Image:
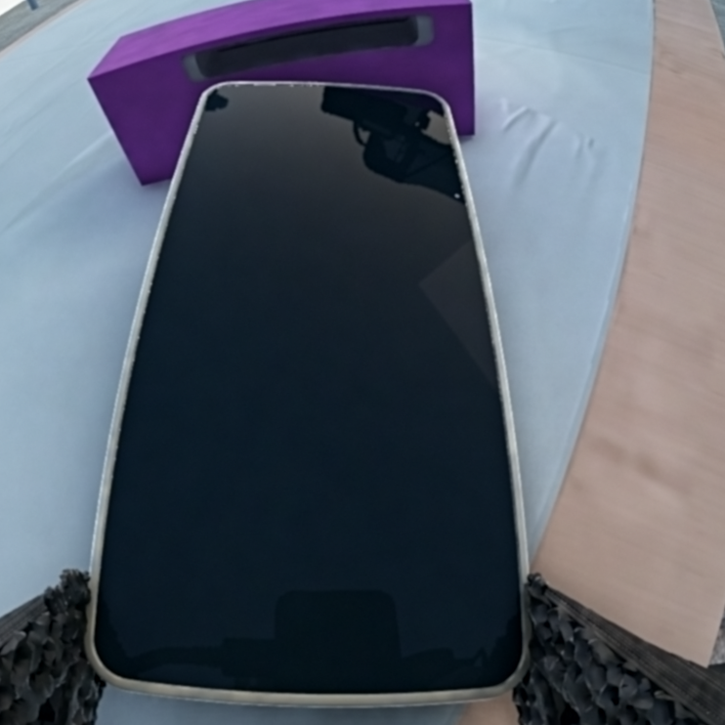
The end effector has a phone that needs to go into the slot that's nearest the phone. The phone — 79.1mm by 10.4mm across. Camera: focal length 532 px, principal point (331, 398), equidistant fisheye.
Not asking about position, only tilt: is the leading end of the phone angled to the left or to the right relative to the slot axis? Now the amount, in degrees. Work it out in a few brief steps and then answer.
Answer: Leading end at (325, 93)
50 mm back along its center line: (321, 189)
If it were straight, that would be at (323, 179)
The difference has a component of 1.1 px to the left
At about 3.82 px/mm, that's 1.1 / 3.82 = 0.3 mm
Its tail end leans asin(0.3 / 50) = 0° that way
Final answer: 0°

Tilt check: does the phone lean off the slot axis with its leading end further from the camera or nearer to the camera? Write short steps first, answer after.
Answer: If it were straight, the phone would be seen about 27° from end-on
It's seen about 31° from end-on
Its tail end leans 31 - 27 = 4° further from the camera, so its leading end points nearer to the camera
Final answer: Nearer

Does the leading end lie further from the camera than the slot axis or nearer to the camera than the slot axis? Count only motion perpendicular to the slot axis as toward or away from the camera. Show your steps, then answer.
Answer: Leading end at (325, 93), slot at (305, 44)
Gap along the axis ≈ 22.1 mm
Pushed straight in, it lands at (326, 67)
Its miss has a component of 22.4 px further from the camera
Scale that way ≈ 2.42 px/mm
Offset = 22.4 / 2.42 = 9.3 mm
Final answer: Further

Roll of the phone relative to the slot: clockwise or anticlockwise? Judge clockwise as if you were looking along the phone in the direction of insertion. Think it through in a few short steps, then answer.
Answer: Across its leading end, its midline runs from (219, 93) to (431, 102)
Matched to the slot, that would run from (223, 111) to (432, 82)
So it's rolled about 13° clockwise
Final answer: Clockwise
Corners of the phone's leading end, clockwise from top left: (217, 81), (433, 90), (428, 113), (220, 105)
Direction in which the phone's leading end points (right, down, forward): [0.01, -0.90, 0.44]
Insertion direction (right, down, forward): [0.00, -0.86, 0.50]
